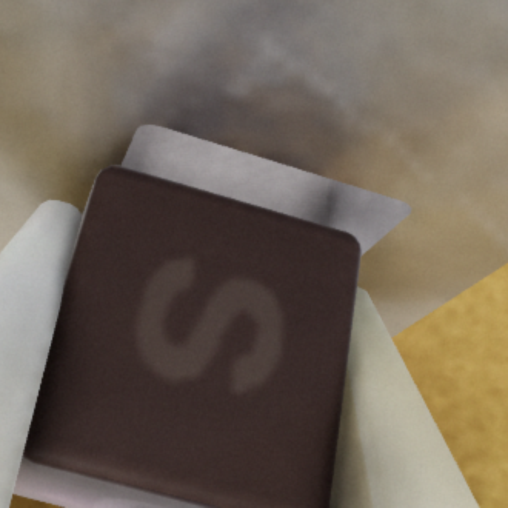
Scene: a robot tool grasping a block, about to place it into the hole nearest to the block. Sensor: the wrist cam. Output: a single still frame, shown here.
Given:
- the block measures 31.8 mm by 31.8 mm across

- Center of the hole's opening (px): (241, 216)
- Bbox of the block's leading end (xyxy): [72, 154, 367, 304]
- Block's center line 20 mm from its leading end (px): (170, 400)
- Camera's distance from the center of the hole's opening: 12.4 cm
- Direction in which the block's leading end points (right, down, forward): [0.19, -0.81, 0.56]
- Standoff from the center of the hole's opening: 2 mm
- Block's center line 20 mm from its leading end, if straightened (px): (170, 399)
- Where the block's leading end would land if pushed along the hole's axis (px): (209, 223)

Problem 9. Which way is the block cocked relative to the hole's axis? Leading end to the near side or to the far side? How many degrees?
1° to the near side

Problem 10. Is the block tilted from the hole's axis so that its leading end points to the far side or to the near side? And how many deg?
1° to the near side

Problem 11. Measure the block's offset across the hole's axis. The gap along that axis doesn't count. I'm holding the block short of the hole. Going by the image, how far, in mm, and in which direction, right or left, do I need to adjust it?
4 mm, right

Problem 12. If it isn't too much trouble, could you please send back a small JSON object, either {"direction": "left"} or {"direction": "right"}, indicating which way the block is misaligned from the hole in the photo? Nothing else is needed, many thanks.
{"direction": "left"}

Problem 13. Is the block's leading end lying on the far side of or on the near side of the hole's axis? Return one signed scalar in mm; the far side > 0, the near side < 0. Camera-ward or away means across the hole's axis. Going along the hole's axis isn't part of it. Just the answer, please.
4

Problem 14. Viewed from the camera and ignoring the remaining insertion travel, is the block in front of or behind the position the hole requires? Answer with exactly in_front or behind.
behind

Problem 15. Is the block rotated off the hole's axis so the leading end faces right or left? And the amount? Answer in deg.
0°
